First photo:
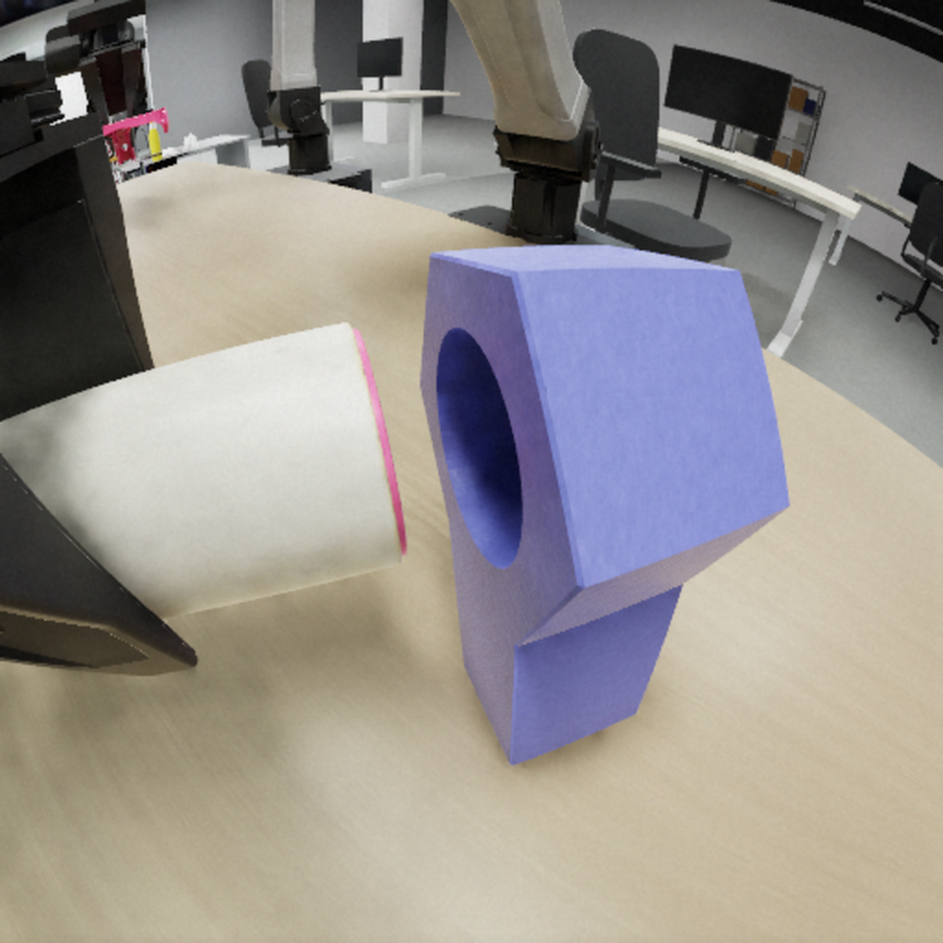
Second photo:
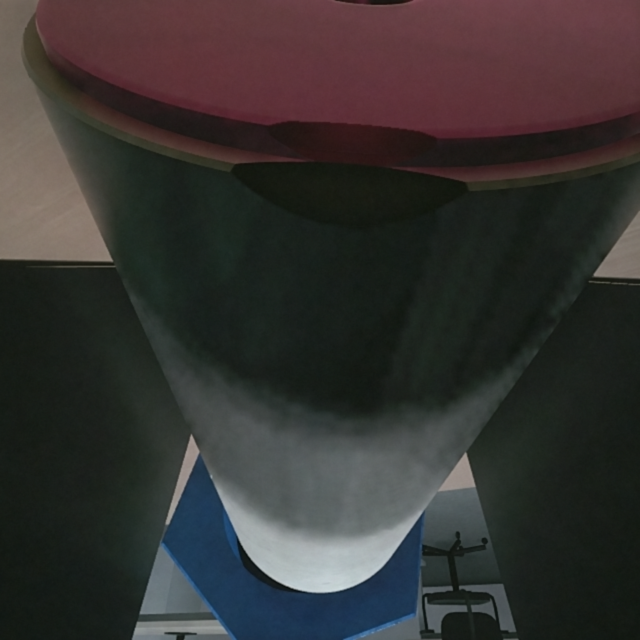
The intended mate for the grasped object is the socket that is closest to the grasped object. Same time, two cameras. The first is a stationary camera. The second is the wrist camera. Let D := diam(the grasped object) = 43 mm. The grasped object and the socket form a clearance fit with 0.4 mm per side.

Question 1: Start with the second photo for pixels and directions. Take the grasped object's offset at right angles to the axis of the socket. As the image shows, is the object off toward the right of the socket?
Yes

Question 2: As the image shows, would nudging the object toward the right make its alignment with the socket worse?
Yes

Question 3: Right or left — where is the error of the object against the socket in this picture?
Right

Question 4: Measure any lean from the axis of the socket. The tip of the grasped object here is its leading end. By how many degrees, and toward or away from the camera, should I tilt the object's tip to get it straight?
2 degrees, away from the camera.

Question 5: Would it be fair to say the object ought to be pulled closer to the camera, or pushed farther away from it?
pushed

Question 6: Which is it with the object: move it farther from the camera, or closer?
Move it farther from the camera, 2.2 mm.
